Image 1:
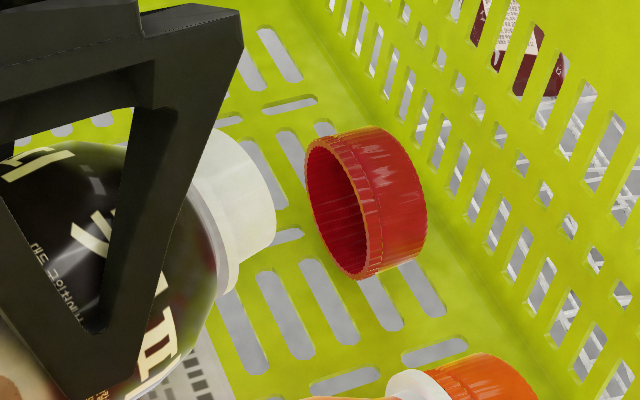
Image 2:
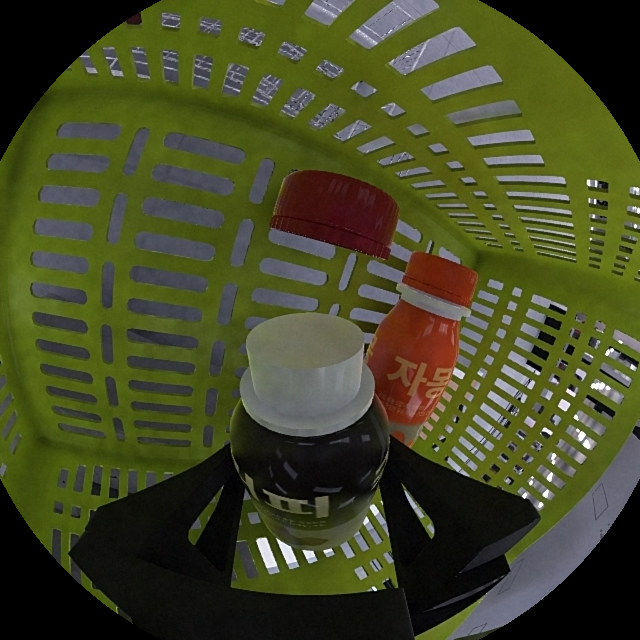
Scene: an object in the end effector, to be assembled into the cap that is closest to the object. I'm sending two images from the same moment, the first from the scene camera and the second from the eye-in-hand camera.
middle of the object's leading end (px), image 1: (232, 188)
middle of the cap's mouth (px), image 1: (335, 210)
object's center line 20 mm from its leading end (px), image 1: (168, 225)
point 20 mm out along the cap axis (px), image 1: (266, 232)
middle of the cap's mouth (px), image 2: (328, 242)
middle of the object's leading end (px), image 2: (305, 335)
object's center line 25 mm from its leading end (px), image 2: (307, 400)
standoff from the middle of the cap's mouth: 26.9 mm
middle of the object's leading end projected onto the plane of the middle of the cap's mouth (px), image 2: (330, 242)
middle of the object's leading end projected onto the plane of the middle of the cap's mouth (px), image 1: (327, 160)

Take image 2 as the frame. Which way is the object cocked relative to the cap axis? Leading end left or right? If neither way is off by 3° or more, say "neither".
left

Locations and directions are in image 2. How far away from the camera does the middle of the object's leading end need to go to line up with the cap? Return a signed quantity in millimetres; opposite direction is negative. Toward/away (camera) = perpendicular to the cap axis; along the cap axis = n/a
+14.4

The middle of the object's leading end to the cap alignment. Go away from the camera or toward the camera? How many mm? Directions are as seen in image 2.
14.4 mm away

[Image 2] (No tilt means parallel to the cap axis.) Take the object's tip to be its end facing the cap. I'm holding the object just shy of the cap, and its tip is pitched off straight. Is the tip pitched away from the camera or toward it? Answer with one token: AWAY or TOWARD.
TOWARD

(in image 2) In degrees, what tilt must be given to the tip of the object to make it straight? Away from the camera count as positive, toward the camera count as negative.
+6.9°

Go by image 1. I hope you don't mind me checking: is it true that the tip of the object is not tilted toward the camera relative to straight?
Yes

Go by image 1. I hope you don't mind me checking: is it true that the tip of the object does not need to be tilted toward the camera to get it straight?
No

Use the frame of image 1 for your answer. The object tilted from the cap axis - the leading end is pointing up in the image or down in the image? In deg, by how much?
11.6° up

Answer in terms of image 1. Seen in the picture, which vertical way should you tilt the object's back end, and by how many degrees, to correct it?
Up, 11.6°
